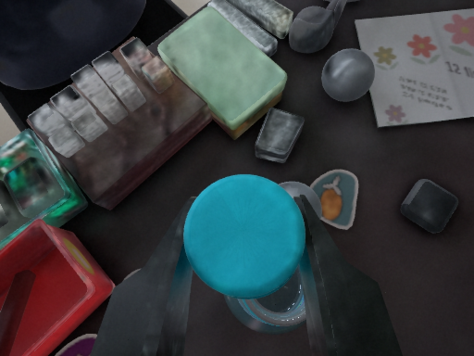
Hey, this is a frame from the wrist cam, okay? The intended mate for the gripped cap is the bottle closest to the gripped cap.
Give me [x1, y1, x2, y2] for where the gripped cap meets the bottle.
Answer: [130, 116, 370, 356]
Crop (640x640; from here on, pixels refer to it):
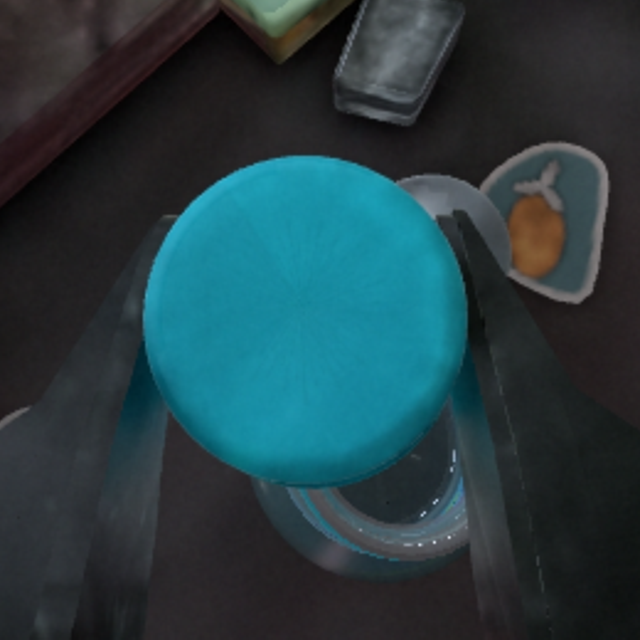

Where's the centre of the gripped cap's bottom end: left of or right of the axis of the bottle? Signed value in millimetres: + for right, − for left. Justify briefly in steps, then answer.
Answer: Leading end at (310, 330), bottle at (406, 439)
Gap along the axis ≈ 9.0 mm
Pushed straight on, it lands at (313, 339)
Its miss has a component of 90.4 px left
Scale that way ≈ 8.54 px/mm
Offset = 90.4 / 8.54 = 10.6 mm
Answer: -10.6

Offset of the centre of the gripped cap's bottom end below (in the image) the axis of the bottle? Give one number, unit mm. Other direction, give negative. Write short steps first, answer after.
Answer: Leading end at (310, 330), bottle at (406, 439)
Gap along the axis ≈ 9.0 mm
Pushed straight on, it lands at (313, 339)
Its miss has a component of 100.9 px up in the image
Scale that way ≈ 8.84 px/mm
Offset = 100.9 / 8.84 = 11.4 mm
Answer: -11.4
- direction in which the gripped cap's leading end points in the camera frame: [0.07, 0.31, 0.95]
